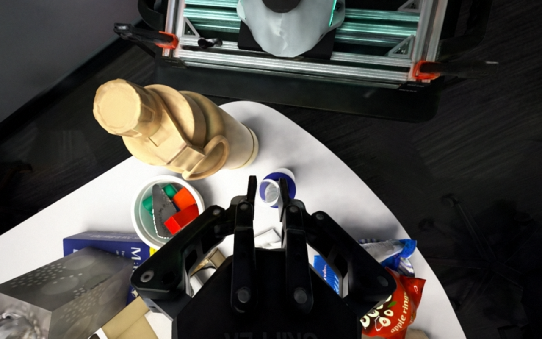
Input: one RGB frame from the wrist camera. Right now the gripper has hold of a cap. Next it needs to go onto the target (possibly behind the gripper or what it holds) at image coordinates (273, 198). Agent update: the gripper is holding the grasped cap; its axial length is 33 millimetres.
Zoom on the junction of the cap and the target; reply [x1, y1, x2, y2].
[210, 140, 310, 240]
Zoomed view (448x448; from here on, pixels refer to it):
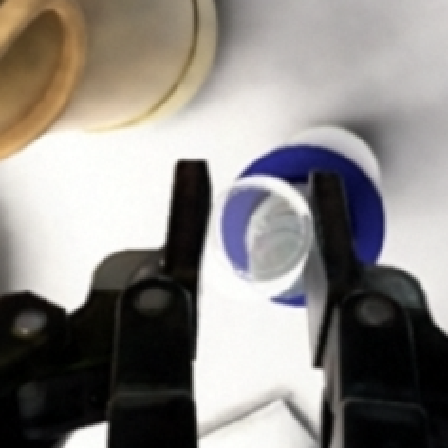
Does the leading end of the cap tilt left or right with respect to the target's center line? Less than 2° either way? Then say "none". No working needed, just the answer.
Left
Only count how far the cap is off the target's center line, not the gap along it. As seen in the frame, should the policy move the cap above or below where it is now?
Below
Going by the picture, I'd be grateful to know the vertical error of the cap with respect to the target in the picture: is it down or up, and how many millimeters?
Up, 6.1 mm
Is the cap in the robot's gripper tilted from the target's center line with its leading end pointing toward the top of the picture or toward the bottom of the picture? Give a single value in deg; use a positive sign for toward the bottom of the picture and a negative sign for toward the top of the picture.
16
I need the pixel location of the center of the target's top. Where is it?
[284, 264]
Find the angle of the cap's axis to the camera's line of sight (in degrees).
6°
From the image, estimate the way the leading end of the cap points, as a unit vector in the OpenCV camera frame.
[-0.09, 0.22, 0.97]
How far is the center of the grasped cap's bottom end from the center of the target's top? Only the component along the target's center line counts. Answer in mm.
Can't tell exactly when looking along the axis: roughly 0 to 10 mm. A look from the side would help.
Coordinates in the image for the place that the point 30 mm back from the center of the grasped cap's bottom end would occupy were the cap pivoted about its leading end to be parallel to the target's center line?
[228, 270]
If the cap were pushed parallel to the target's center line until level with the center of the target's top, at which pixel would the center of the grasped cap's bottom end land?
[253, 238]
